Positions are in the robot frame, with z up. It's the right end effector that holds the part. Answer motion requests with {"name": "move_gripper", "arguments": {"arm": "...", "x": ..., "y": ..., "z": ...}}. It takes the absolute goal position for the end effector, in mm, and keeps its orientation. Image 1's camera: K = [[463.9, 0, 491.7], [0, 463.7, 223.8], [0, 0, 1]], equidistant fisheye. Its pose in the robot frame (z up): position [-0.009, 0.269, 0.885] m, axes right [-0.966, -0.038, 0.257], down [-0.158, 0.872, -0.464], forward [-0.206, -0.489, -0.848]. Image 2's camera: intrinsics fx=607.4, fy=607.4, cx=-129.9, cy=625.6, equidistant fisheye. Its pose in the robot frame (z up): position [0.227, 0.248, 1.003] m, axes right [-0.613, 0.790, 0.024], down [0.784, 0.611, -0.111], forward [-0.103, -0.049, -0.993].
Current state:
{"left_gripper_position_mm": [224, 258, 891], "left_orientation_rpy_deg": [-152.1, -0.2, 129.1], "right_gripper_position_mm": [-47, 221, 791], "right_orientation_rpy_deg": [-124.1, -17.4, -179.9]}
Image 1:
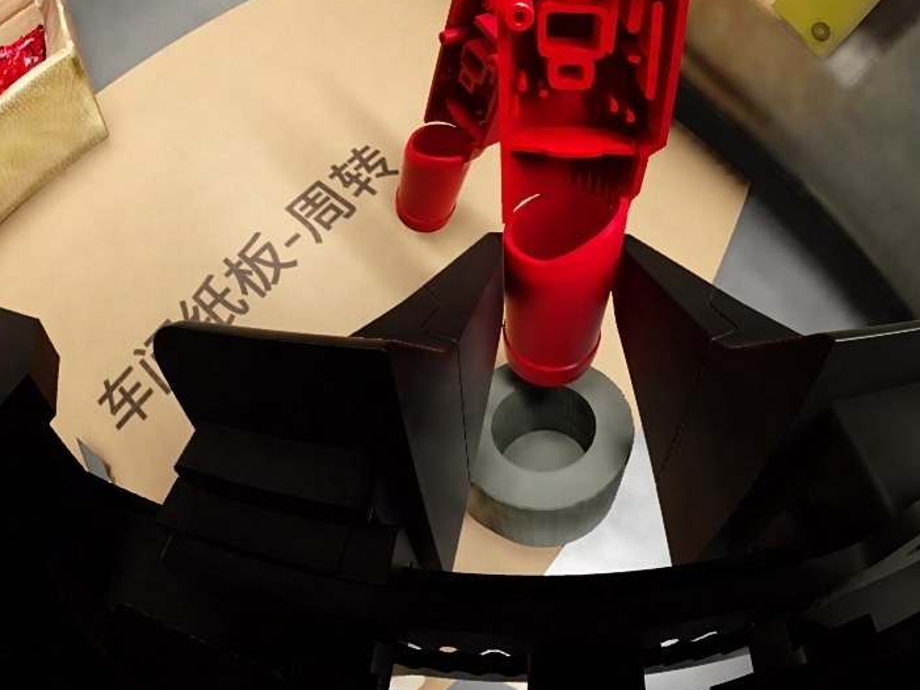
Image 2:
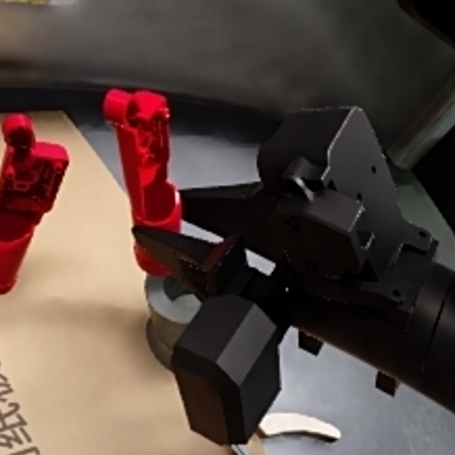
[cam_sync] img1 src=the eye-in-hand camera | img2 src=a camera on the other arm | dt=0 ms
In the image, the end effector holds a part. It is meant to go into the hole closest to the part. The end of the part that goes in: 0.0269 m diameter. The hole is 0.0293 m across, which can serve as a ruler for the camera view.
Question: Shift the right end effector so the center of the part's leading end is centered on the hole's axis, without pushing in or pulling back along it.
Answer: {"name": "move_gripper", "arguments": {"arm": "right", "x": -42, "y": 238, "z": 798}}
